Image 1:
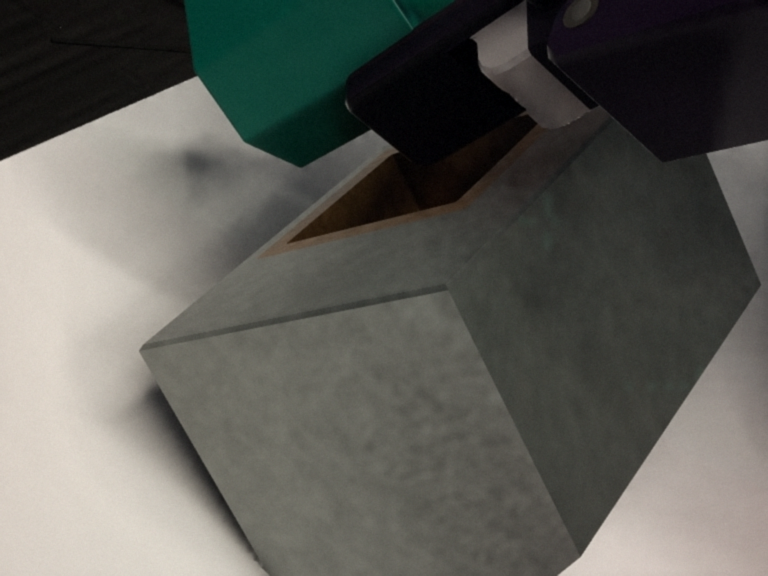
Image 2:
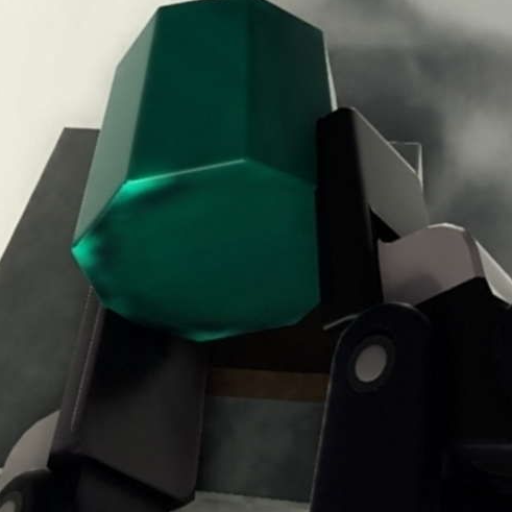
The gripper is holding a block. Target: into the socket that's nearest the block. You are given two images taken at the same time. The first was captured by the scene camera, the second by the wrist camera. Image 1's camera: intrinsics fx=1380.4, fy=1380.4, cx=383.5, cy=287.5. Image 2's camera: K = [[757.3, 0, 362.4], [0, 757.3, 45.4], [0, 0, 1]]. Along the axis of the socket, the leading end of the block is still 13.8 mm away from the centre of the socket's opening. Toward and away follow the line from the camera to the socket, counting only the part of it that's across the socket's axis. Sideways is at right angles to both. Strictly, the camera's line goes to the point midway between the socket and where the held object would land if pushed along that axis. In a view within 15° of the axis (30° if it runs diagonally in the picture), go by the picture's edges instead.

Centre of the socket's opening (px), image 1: (420, 175)
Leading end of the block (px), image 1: (396, 107)
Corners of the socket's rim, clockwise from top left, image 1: (283, 245), (392, 153), (558, 105), (456, 201)
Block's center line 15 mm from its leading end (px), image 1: (351, 38)
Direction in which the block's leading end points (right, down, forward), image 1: [0.55, 0.80, 0.25]
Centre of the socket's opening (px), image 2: (265, 259)
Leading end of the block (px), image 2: (249, 231)
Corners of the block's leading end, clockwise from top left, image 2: (204, 158), (296, 142), (306, 324), (190, 344)
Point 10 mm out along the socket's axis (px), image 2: (255, 232)
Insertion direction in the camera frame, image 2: [0.08, 0.69, 0.72]
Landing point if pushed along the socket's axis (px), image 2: (262, 268)
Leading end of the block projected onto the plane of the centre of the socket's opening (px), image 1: (428, 173)
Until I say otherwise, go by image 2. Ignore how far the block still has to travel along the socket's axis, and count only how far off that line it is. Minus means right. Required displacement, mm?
-1.0 mm
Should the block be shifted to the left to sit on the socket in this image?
No
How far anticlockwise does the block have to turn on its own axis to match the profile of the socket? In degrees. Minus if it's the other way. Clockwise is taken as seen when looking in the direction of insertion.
-13.6
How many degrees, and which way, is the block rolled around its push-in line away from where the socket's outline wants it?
13.6° counterclockwise.
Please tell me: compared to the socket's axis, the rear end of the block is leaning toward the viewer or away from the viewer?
Away
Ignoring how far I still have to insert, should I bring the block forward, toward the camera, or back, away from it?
I should bring it back.
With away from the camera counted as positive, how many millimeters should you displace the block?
1.7 mm
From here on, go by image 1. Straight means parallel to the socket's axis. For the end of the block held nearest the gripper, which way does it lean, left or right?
left
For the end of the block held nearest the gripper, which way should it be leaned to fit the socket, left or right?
right
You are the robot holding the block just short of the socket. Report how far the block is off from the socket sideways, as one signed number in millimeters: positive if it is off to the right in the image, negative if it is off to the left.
+1.5 mm
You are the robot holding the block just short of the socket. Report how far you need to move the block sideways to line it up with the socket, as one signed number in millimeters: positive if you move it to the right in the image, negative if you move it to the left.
-1.5 mm
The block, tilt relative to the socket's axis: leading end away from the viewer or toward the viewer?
Toward
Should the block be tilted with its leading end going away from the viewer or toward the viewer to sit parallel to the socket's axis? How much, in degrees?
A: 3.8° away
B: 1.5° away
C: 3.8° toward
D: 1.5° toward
B
